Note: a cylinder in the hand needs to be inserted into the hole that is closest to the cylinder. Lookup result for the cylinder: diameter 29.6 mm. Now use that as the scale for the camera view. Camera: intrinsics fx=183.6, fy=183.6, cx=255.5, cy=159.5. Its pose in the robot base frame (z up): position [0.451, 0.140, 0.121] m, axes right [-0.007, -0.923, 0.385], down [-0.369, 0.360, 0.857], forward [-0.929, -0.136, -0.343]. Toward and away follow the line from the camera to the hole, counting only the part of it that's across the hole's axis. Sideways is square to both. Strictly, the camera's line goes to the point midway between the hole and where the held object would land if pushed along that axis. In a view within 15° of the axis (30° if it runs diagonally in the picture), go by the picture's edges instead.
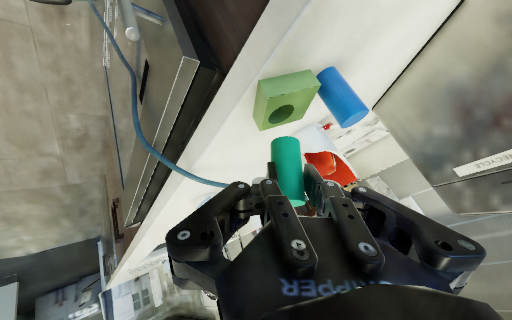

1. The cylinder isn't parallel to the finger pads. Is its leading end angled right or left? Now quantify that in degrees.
1 deg left
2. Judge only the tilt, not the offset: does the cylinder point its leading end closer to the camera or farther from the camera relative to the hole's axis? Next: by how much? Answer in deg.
13 deg farther
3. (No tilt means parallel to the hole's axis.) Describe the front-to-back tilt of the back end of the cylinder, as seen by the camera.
Leaning toward the camera
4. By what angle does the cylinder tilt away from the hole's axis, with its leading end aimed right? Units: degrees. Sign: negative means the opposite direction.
+20
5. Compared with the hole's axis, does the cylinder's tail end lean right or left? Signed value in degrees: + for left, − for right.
+20
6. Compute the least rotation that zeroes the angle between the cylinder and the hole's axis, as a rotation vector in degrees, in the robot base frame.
[24, -4, 0]
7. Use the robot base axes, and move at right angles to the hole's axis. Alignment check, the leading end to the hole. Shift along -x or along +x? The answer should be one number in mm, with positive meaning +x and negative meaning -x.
+2
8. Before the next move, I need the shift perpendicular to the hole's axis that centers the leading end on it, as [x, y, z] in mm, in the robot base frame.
[1.8, -10.9, 0.0]
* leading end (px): (284,143)
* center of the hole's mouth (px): (281,114)
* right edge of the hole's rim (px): (294,107)
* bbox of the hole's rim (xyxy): [268, 104, 294, 123]
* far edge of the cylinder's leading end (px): (287,150)
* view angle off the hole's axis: 61 deg
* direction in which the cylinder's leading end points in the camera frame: [0.02, -0.90, 0.43]
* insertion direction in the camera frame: [-0.39, -0.86, 0.34]
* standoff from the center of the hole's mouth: 32 mm
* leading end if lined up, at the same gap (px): (294,139)
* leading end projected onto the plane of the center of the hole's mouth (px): (271,119)
